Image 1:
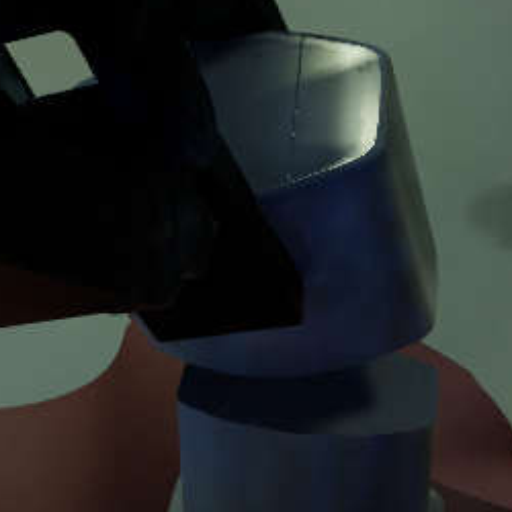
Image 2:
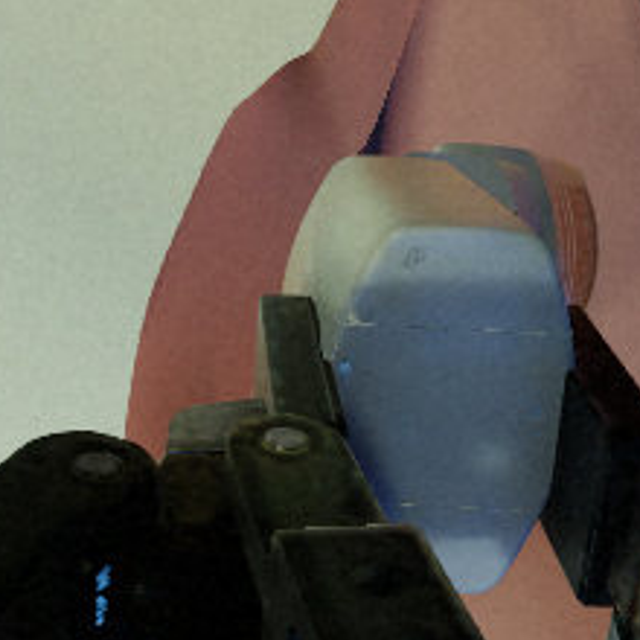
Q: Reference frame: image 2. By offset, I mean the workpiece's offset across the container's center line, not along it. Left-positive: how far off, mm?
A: 5 mm

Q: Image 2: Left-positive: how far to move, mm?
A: -5 mm

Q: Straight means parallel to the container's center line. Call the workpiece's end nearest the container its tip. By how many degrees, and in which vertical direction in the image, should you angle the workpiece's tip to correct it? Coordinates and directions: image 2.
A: 13° down

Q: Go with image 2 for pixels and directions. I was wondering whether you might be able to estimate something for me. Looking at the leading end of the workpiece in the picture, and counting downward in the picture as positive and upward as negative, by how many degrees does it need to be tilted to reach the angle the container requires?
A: +13°

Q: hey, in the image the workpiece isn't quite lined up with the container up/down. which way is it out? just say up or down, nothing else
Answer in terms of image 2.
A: down

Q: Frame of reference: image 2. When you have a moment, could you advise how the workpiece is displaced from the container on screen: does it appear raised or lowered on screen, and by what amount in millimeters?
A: Lowered, 3 mm

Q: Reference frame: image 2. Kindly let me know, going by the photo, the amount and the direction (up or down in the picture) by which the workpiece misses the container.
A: Down, 3 mm

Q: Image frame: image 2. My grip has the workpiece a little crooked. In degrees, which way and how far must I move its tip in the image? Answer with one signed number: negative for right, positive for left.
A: -24°

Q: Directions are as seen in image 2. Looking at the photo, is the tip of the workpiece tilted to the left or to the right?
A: To the left.
